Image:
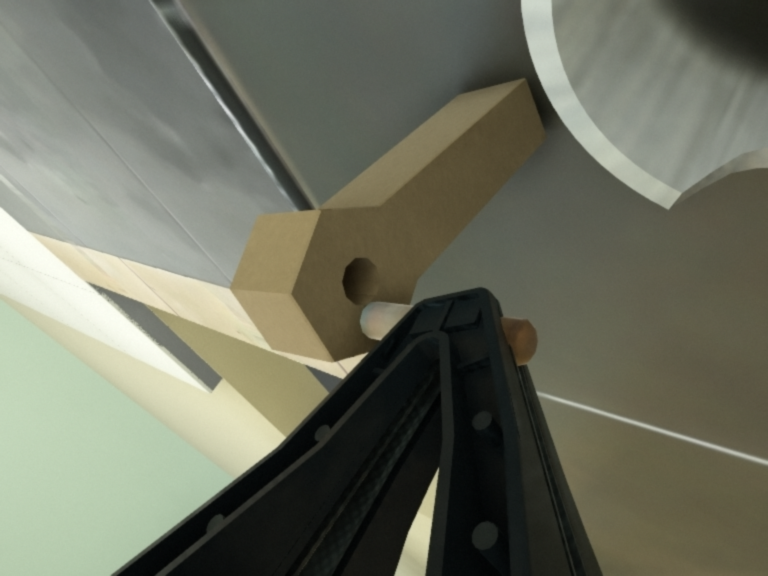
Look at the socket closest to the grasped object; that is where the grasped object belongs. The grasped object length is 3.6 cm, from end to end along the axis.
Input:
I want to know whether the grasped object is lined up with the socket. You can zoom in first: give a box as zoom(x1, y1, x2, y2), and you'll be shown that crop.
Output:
zoom(260, 200, 460, 400)
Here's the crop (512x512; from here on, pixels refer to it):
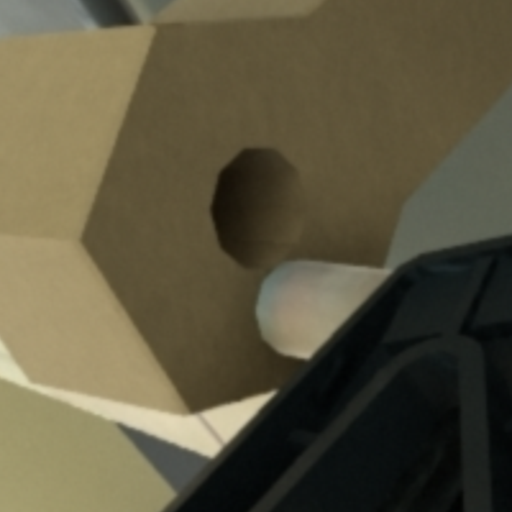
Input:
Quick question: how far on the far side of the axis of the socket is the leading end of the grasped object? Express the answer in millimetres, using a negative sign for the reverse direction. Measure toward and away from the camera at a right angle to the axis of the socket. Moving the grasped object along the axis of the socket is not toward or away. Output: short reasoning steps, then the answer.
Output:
Leading end at (286, 306), socket at (260, 208)
Gap along the axis ≈ 0.5 mm
Pushed straight in, it lands at (282, 305)
Its miss has a component of 30.6 px away from the camera
Scale that way ≈ 9.98 px/mm
Offset = 30.6 / 9.98 = 3.1 mm
Answer: 3.1
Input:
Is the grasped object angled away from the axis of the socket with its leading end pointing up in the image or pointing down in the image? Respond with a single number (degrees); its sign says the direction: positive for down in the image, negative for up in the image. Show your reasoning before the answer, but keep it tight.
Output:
Leading end at (286, 306)
10 mm back along its center line: (377, 319)
If it were straight, that would be at (377, 317)
The difference has a component of 2.5 px down in the image
At about 13.92 px/mm, that's 2.5 / 13.92 = 0.2 mm
Its tail end leans asin(0.2 / 10) = 1° that way, so its leading end points up in the image
Answer: -1
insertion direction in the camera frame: [-0.67, -0.04, 0.74]
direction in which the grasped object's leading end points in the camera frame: [-0.66, -0.06, 0.75]
